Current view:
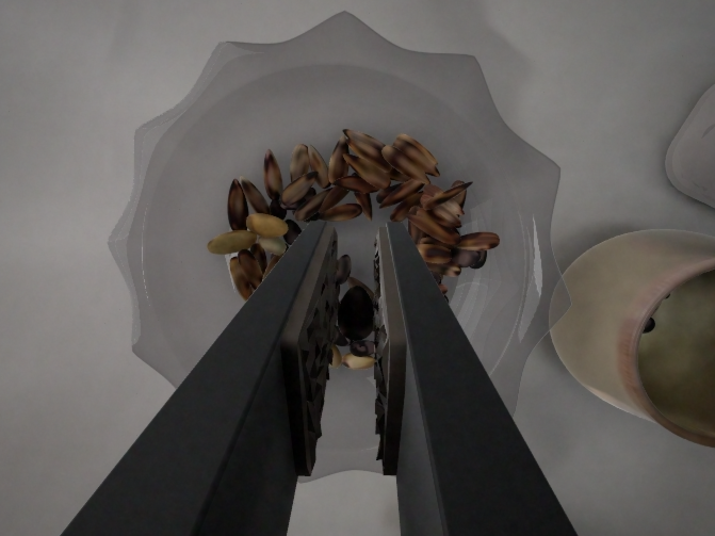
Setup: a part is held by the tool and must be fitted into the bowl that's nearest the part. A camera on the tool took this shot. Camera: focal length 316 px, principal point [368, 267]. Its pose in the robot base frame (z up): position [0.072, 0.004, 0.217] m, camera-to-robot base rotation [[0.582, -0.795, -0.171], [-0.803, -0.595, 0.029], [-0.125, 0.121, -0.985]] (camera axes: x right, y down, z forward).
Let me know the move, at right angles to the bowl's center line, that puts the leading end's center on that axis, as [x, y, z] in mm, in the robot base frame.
[-6.8, 20.3, 0.0]

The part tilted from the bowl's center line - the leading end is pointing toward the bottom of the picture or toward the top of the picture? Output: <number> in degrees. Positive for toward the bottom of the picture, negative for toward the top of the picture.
+20.2

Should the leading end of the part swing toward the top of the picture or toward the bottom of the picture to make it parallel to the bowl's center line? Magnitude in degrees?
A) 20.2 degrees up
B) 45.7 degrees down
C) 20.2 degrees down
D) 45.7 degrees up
A

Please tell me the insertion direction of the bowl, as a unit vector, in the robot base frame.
[0.00, 0.00, -1.00]

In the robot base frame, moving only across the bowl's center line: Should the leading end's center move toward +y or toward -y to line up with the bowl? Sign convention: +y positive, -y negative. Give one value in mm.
+20.3

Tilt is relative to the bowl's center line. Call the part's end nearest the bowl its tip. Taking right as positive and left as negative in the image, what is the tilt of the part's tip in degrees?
-10.8°

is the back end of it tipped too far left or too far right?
right

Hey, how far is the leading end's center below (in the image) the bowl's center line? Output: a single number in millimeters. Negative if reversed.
+6.4

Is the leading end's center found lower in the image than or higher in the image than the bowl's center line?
Lower

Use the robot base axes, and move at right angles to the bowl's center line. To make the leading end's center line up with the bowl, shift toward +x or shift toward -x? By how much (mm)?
-x, 6.8 mm

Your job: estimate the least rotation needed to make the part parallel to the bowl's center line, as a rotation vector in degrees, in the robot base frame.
[3, -23, 0]
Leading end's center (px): [356, 313]
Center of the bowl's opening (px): [319, 271]
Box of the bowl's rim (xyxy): [141, 60, 526, 451]
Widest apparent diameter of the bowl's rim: 396 px
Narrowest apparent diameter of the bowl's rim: 380 px
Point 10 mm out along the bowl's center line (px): [311, 275]
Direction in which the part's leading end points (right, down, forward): [-0.07, 0.23, 0.97]
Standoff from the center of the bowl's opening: 35.4 mm
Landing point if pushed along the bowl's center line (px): [371, 288]
